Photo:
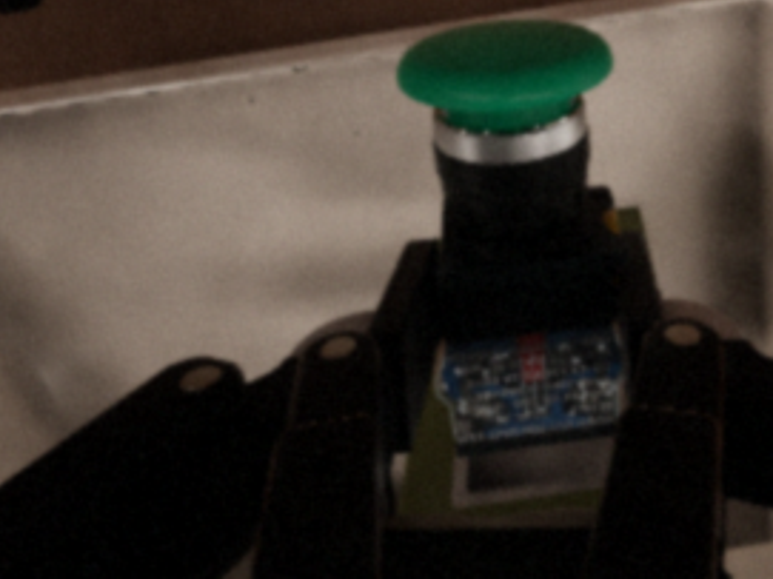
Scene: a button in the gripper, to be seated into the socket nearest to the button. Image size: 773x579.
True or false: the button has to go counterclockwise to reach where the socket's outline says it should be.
False.
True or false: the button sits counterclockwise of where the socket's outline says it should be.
True.
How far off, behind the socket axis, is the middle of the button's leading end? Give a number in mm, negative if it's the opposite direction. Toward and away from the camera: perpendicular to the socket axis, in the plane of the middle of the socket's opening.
-8
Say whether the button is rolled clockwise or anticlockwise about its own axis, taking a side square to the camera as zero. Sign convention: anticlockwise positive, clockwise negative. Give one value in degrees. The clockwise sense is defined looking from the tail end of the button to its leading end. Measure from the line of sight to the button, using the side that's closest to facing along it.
1.8
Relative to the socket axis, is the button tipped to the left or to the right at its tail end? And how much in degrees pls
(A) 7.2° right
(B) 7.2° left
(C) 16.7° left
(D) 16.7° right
A
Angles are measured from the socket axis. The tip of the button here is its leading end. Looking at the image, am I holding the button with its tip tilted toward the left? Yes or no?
Yes
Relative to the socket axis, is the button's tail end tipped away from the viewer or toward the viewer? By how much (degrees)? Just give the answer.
8.5° away
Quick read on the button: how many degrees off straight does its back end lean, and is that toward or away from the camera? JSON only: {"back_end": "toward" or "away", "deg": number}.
{"back_end": "away", "deg": 8.5}
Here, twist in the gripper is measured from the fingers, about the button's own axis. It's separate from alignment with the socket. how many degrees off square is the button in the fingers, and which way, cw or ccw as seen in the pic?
6.8° ccw
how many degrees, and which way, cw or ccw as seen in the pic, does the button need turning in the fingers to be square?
6.8° cw
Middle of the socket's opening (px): [543, 418]
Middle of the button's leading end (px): [532, 392]
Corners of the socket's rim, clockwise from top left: [473, 373], [610, 353], [627, 471], [465, 493]
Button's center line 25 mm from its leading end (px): [524, 291]
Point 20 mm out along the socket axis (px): [529, 357]
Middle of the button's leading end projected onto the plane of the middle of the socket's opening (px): [546, 451]
